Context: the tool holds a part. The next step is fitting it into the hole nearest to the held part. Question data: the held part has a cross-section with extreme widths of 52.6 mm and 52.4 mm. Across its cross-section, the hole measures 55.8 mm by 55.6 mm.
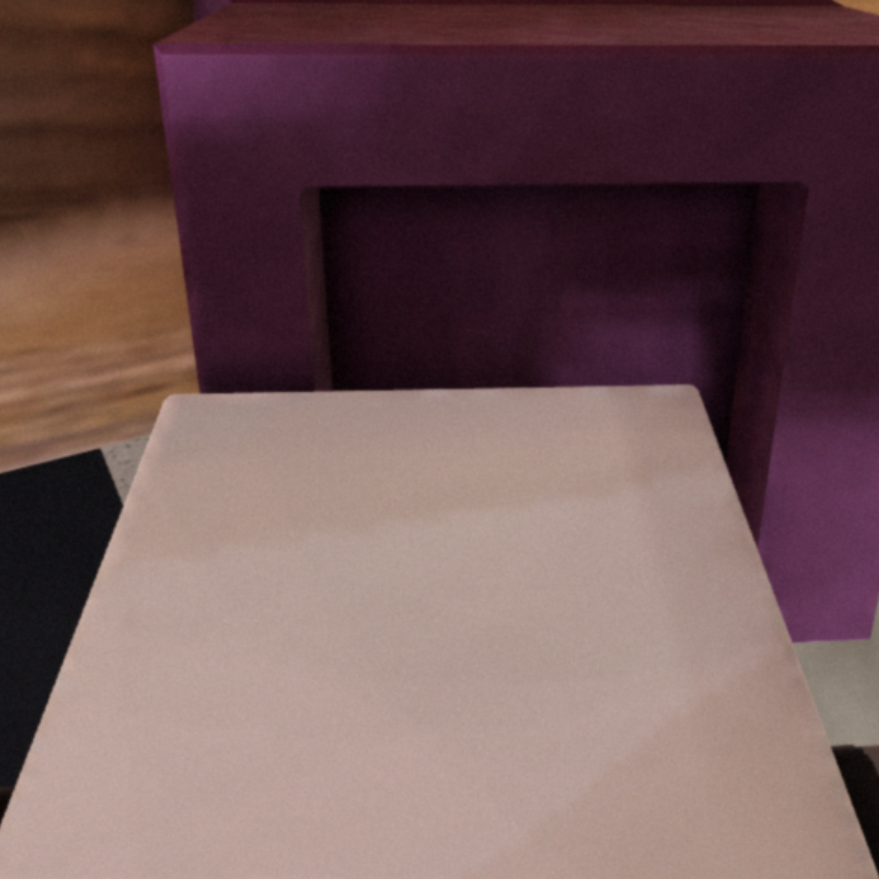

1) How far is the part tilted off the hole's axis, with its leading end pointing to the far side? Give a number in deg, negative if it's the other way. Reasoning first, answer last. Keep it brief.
If it were straight, the part would be seen about 40° from end-on
It's seen about 50° from end-on
Its tail end leans 50 - 40 = 10° to the far side, so its leading end points to the near side
Answer: -10

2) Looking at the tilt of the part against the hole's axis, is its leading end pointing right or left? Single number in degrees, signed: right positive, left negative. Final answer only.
1

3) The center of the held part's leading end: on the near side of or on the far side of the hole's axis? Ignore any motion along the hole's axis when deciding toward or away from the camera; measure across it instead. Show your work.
Leading end at (439, 564), hole at (552, 408)
Gap along the axis ≈ 10.4 mm
Pushed straight in, it lands at (439, 508)
Its miss has a component of 86.2 px to the far side
Scale that way ≈ 6.94 px/mm
Offset = 86.2 / 6.94 = 12.4 mm
Answer: Far side

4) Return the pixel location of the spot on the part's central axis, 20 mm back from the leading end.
(440, 732)

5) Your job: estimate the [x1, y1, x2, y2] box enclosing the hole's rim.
[298, 181, 809, 603]

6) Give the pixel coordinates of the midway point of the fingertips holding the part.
(440, 792)

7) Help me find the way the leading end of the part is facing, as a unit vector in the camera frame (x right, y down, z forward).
[-0.07, -0.54, 0.84]

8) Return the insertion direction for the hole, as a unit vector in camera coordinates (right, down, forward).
[-0.08, -0.38, 0.92]

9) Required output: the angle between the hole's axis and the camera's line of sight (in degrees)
31°
